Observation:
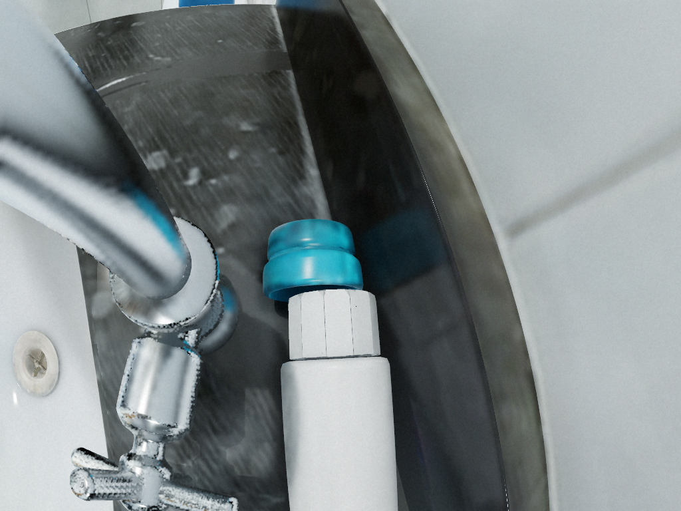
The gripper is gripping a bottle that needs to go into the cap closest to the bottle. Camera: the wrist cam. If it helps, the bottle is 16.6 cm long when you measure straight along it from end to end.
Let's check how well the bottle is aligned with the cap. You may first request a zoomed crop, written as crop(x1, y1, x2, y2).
crop(90, 111, 490, 511)
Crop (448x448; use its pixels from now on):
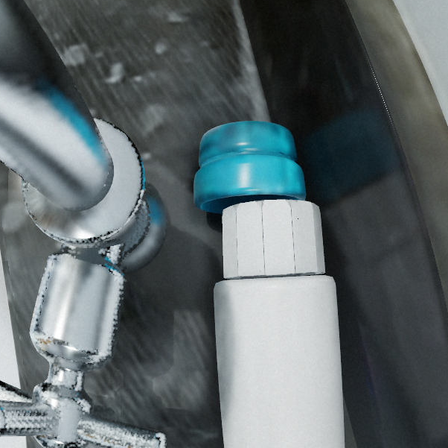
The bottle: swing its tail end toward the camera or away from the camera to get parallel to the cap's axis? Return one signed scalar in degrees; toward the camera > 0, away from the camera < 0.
-3
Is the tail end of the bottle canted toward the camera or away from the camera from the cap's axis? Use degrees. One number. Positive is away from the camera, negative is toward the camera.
-3
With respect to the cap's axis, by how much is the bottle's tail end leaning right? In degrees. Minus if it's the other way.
-1
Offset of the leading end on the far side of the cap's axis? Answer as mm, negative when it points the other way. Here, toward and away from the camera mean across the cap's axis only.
-2
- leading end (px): x=270, y=211
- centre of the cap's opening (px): x=250, y=205
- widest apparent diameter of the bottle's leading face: 97 px
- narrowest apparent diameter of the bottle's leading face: 21 px
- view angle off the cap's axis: 79 deg
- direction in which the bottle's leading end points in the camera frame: [-0.06, -0.94, 0.35]
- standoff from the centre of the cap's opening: 3 mm
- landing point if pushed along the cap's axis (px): x=269, y=202
